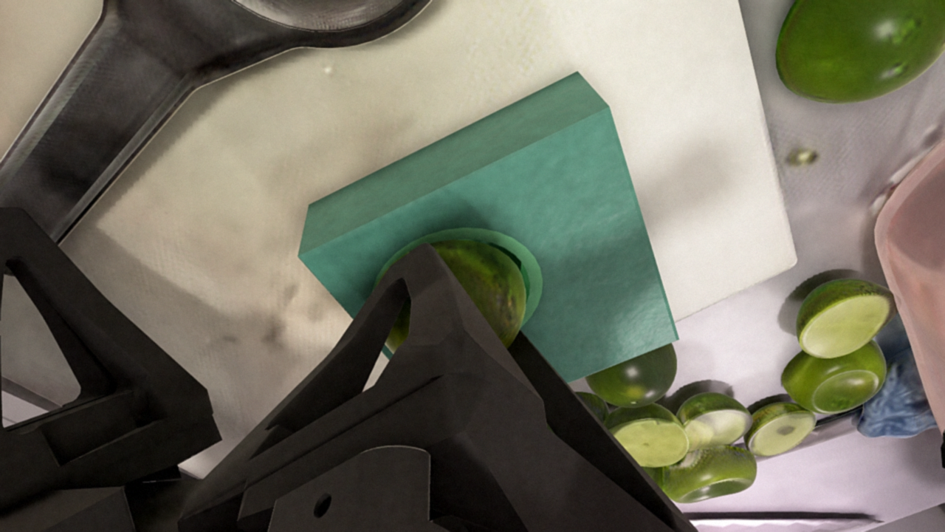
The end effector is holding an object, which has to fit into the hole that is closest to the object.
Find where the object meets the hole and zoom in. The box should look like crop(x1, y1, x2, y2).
crop(320, 100, 610, 390)
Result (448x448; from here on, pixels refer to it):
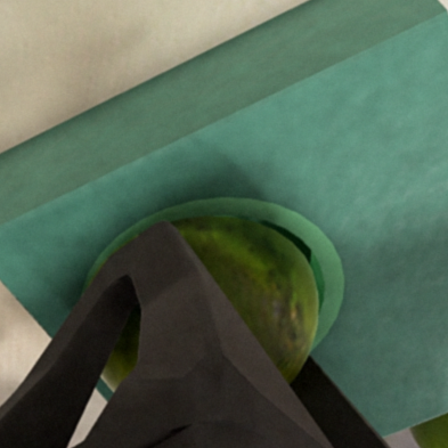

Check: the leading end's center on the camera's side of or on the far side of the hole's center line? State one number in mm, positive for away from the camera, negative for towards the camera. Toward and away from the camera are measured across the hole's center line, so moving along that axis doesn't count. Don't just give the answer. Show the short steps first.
Leading end at (200, 309), hole at (214, 305)
Gap along the axis ≈ 7.4 mm
Pushed straight in, it lands at (197, 285)
Its miss has a component of 21.9 px towards the camera
Scale that way ≈ 3.67 px/mm
Offset = 21.9 / 3.67 = 6.0 mm
=> -6.0

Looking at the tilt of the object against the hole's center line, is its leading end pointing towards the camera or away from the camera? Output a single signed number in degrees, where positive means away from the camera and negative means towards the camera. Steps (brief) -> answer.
Leading end at (200, 309)
10 mm back along its center line: (205, 343)
If it were straight, that would be at (205, 344)
The difference has a component of 0.7 px towards the camera
At about 3.85 px/mm, that's 0.7 / 3.85 = 0.2 mm
Its rear end leans asin(0.2 / 10) = 1° that way, so its leading end points away from the camera
=> +1

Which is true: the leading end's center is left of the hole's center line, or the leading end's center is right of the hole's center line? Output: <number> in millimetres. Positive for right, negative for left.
-2.9

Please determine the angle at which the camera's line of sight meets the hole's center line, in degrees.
42°

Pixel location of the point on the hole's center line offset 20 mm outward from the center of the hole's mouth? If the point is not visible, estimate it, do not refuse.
(225, 373)

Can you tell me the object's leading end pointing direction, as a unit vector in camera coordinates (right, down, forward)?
[-0.13, -0.59, 0.79]

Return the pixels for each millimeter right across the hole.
4.8
